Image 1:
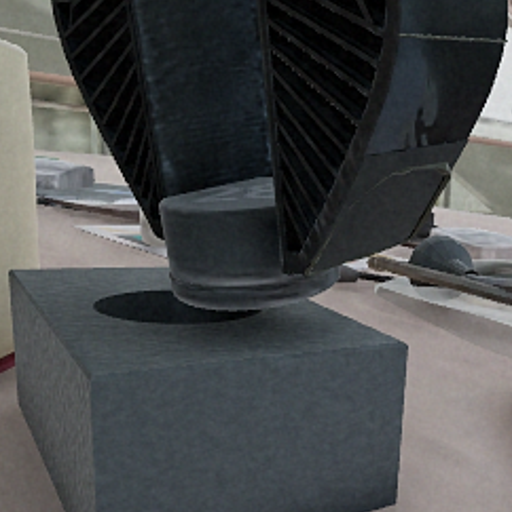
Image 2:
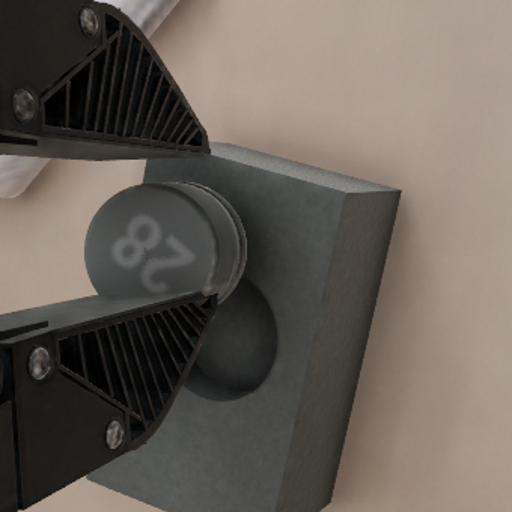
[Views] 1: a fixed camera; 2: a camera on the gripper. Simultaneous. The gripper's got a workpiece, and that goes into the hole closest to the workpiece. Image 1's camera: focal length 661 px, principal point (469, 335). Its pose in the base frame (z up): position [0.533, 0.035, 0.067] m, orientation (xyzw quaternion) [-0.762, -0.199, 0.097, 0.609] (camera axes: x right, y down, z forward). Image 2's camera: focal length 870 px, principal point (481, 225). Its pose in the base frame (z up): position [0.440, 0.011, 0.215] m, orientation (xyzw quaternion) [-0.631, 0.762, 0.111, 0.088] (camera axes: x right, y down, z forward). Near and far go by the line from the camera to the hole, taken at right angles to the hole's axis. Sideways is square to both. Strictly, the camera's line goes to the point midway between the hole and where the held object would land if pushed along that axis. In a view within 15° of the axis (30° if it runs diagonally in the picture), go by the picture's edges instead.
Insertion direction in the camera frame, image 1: [-0.09, 0.97, 0.24]
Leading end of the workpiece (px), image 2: (182, 248)
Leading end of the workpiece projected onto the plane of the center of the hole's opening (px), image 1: (258, 324)
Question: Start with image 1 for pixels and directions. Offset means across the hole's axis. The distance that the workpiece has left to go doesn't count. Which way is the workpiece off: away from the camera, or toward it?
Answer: toward
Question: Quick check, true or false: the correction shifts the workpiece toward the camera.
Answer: False
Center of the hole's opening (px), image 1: (182, 305)
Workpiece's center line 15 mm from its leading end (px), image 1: (247, 203)
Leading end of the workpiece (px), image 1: (259, 281)
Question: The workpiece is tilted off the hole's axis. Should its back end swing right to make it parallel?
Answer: Yes
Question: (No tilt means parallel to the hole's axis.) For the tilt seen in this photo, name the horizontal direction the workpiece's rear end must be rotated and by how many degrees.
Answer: Right, 9°
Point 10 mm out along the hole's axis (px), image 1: (181, 257)
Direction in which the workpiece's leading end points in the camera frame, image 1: [0.01, 0.91, 0.42]
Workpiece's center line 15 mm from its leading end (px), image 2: (153, 252)
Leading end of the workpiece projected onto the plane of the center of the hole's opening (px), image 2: (204, 245)
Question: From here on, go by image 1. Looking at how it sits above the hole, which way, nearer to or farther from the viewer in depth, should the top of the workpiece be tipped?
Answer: Away from the viewer
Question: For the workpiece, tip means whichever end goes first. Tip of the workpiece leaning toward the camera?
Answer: No
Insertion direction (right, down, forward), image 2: [0.27, -0.06, 0.96]
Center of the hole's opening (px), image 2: (217, 334)
